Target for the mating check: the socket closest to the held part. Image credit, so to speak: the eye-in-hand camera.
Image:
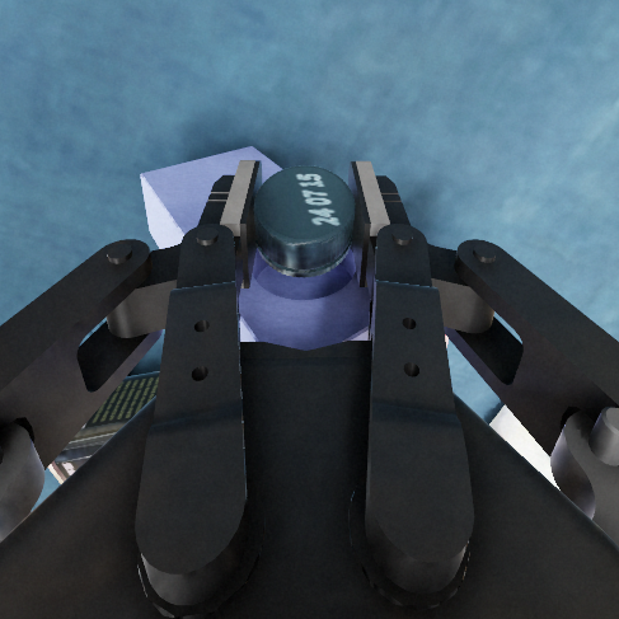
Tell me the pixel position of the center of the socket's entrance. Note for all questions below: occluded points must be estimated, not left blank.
[304, 261]
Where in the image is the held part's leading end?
[304, 233]
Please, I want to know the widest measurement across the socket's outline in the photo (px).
105 px
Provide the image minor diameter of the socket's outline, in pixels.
69 px
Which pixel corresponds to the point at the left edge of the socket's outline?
[251, 261]
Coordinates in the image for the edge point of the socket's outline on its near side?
[303, 300]
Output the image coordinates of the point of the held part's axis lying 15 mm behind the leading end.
[305, 205]
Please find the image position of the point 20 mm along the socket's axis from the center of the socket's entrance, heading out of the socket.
[305, 210]
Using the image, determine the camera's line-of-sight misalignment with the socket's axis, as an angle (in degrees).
50°
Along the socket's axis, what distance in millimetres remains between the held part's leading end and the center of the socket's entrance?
10.1 mm
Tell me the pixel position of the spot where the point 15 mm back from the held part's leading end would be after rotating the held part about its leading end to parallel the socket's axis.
[304, 193]
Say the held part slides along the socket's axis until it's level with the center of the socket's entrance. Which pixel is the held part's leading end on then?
[303, 258]
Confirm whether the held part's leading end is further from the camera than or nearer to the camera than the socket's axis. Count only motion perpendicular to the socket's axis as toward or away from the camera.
Further
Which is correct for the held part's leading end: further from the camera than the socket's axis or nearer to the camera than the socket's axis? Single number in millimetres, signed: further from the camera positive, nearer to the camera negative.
1.6
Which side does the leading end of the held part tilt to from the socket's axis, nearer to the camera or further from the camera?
Further
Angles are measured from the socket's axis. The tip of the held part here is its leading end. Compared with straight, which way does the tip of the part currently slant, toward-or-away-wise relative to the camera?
Away from the camera
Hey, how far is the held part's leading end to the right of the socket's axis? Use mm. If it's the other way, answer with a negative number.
-0.2
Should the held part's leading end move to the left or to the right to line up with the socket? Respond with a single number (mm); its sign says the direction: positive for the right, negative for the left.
0.2
